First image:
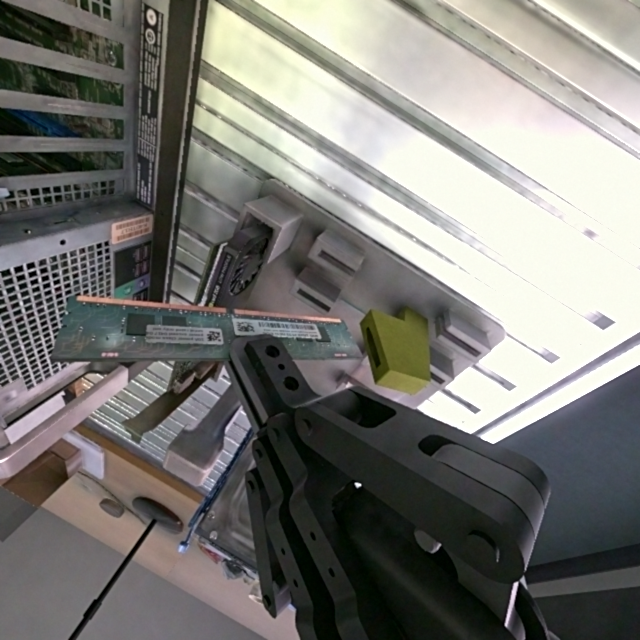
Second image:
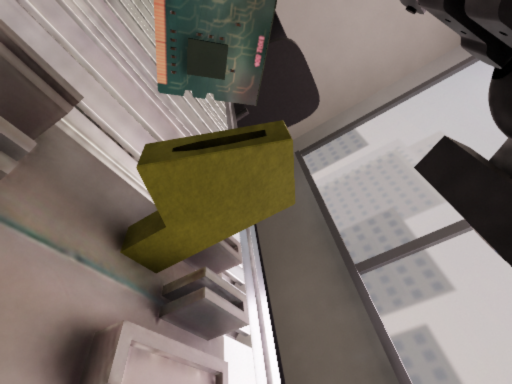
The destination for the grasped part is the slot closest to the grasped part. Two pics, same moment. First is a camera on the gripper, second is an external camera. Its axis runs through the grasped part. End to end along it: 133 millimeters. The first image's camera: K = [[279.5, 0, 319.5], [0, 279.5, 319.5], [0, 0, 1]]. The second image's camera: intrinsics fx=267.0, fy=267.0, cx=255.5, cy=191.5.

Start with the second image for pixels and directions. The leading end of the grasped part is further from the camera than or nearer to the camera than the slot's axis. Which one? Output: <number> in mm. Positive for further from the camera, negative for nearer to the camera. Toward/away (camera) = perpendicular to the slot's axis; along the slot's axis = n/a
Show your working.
The second image: leading end at [209, 98], slot at [219, 141]
The first image: leading end at [352, 338], slot at [372, 346]
Let g be the gap along the axis, d the offset away from the second image's camera, and s the offset to the right in the second image
s ≈ 0.0 mm
In the second image it looks 13.6 mm out along the axis: 0.88 g + 0.47 d = 13.6
In the first image it looks -0.6 mm across the axis (down is positive): -0.83 d + 0.56 s = -0.6
Solving: g = 15.1 mm, d = 0.7 mm
Answer: 0.7
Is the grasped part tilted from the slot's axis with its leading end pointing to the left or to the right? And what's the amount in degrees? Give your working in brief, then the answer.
Leading end at [209, 98]
20 mm back along its center line: [214, 26]
If it were straight, that would be at [191, 25]
The difference has a component of 22.5 px to the right
At about 3.72 px/mm, that's 22.5 / 3.72 = 6.0 mm
Its back end leans asin(6.0 / 20) = 17° that way, so its leading end points to the left
Answer: left, 17 deg
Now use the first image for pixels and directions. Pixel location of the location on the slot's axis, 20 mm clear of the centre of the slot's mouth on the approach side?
[345, 337]
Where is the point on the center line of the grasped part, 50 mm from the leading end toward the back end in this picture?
[277, 335]
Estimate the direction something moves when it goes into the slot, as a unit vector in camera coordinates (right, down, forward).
[0.89, 0.30, 0.35]
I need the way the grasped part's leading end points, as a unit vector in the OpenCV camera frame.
[0.83, 0.07, 0.55]
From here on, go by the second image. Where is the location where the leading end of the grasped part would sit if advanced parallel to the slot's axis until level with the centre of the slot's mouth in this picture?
[219, 140]
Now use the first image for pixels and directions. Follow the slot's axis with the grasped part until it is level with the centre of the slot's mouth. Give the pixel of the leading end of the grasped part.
[372, 345]
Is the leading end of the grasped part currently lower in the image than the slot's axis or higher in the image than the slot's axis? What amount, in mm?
higher, 0.6 mm
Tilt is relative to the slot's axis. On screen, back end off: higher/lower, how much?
Lower, 12°
